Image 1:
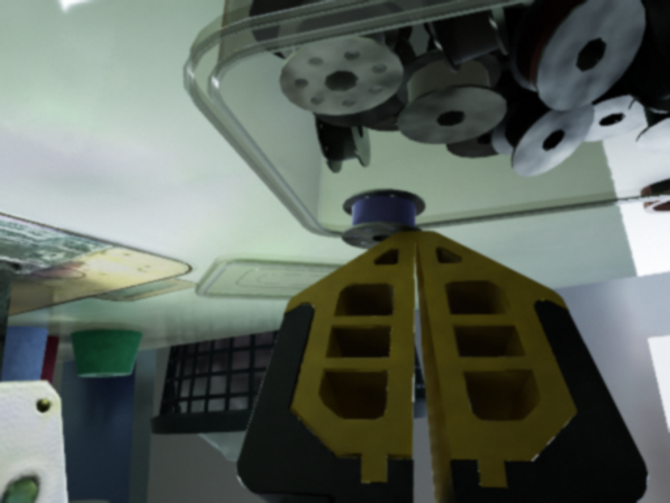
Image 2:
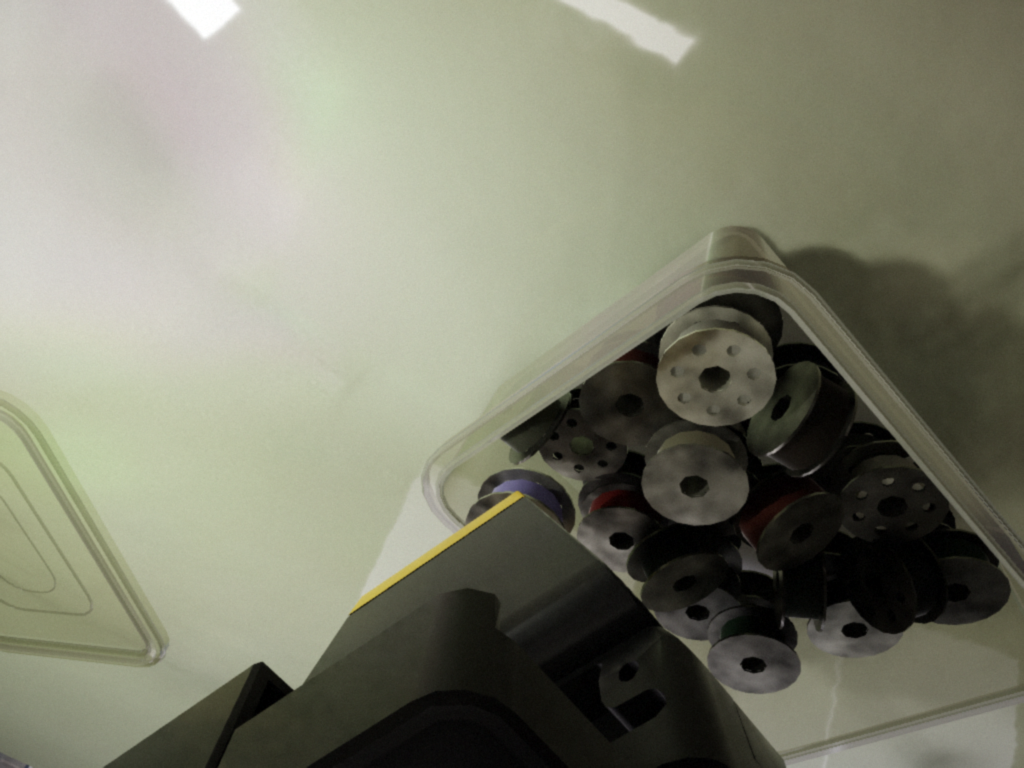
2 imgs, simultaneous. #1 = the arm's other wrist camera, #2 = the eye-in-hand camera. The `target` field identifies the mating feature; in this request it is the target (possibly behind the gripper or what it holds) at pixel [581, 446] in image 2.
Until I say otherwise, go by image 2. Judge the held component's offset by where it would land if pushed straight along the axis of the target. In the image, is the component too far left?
Yes

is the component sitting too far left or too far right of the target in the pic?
too far left

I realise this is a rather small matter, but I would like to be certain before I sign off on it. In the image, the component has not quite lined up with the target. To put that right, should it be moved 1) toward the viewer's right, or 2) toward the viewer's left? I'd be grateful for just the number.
1

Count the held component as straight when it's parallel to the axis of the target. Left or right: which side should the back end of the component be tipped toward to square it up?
Right

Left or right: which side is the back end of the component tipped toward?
Left

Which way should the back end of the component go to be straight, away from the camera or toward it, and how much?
Away from the camera, 4 degrees.

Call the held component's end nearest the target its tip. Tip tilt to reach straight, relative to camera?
4° toward the camera.

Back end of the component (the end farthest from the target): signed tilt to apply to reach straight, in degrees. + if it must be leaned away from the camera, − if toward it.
4°

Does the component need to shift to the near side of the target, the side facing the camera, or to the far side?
near

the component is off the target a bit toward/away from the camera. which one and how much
away, 1 mm

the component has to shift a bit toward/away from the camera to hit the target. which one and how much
toward, 1 mm
